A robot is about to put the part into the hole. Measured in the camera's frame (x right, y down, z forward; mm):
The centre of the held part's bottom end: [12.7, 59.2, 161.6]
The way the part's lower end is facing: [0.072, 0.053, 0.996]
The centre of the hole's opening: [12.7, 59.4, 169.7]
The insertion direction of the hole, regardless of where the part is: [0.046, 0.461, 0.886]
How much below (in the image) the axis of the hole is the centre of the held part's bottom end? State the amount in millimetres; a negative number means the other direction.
3.6

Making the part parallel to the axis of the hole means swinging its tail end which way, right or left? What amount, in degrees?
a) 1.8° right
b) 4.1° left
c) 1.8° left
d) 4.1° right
a

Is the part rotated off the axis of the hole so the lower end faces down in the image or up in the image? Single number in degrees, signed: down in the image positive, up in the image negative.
-24.4

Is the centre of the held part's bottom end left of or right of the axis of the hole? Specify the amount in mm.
right, 0.4 mm
